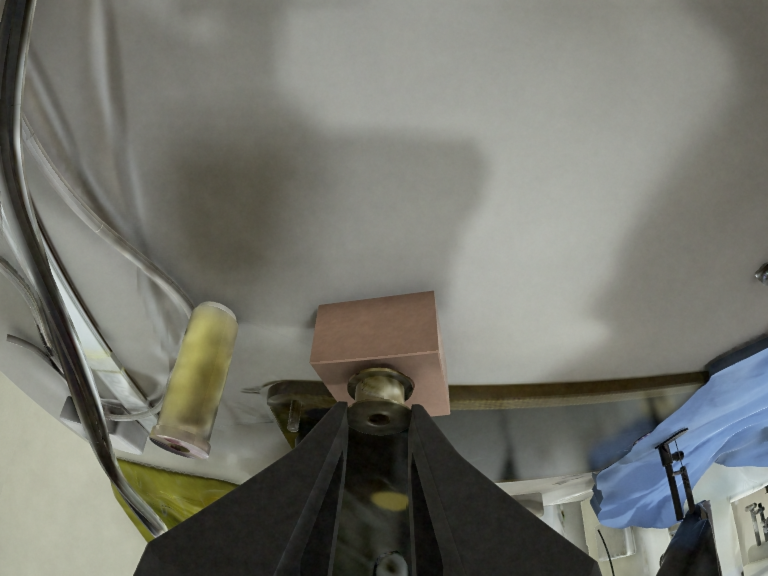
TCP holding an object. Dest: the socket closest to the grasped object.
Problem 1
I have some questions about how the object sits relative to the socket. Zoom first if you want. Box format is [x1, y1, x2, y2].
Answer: [330, 310, 460, 440]
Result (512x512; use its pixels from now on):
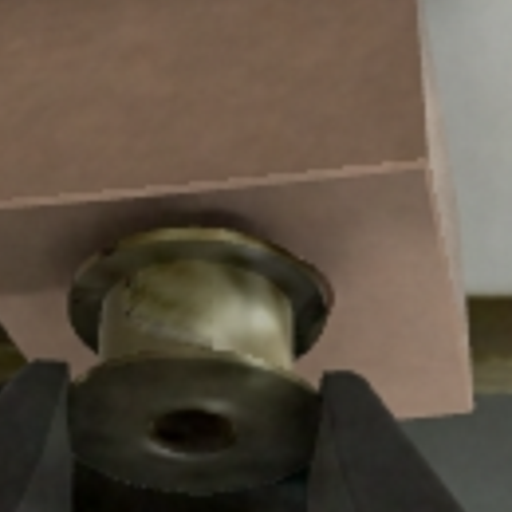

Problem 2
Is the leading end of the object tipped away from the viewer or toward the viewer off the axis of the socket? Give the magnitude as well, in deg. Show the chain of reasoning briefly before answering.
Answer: If it were straight, the object would be seen about 62° from end-on
It's seen about 55° from end-on
Its back end leans 62 - 55 = 7° toward the viewer, so its leading end points away from the viewer
Answer: Away, 7 degrees

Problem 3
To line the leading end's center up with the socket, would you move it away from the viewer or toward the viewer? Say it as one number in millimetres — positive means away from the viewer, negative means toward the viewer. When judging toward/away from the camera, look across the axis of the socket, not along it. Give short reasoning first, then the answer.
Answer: Leading end at (197, 306), socket at (203, 301)
Gap along the axis ≈ 5.3 mm
Pushed straight in, it lands at (199, 248)
Its miss has a component of 52.5 px toward the viewer
Scale that way ≈ 5.73 px/mm
Offset = 52.5 / 5.73 = 9.2 mm
Answer: 9.2

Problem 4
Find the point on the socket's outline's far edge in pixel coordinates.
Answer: (201, 357)

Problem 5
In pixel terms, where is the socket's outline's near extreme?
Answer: (205, 235)

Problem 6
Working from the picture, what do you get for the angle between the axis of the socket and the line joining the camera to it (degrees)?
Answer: 62 degrees

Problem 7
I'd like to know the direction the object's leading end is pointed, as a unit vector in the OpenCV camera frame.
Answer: [0.02, -0.65, 0.76]

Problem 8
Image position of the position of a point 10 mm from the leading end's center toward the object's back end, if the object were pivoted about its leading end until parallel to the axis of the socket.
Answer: (193, 421)

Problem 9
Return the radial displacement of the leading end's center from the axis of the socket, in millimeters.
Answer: 9.2 mm
